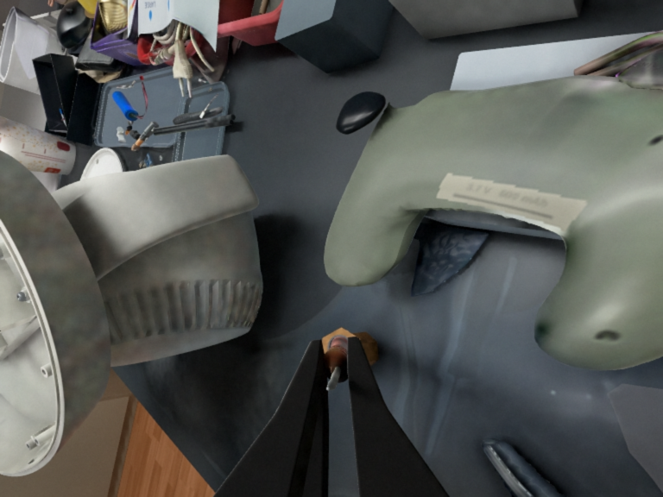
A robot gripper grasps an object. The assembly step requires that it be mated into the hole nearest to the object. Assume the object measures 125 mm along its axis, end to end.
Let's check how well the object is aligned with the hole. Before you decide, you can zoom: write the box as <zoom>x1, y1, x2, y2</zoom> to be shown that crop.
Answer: <zoom>280, 310, 380, 410</zoom>
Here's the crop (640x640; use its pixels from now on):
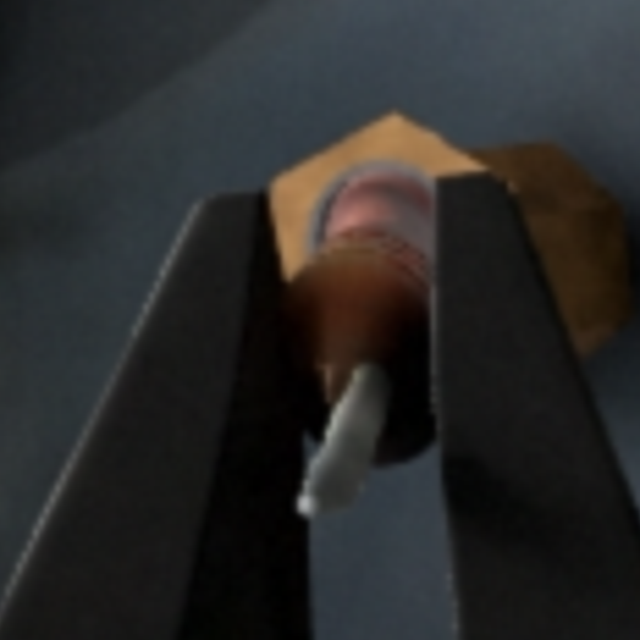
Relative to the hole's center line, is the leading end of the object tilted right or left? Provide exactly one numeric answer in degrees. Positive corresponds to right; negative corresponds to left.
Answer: +1
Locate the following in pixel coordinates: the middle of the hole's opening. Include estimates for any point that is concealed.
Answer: (393, 253)
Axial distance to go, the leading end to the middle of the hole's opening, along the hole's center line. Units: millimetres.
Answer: Unclear when looking along the axis: probably 4 to 28 mm. A look from the side would settle it.
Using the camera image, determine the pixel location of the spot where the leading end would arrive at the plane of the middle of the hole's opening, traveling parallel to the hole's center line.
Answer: (393, 257)
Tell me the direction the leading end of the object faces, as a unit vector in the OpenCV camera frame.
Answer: [0.04, 0.18, 0.98]
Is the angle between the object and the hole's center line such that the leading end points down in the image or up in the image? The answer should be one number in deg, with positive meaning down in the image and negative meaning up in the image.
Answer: -8
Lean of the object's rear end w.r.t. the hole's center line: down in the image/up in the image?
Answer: Down
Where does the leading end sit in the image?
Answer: (393, 240)
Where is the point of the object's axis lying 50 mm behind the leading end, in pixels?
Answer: (383, 292)
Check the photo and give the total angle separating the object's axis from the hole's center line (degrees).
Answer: 8 deg
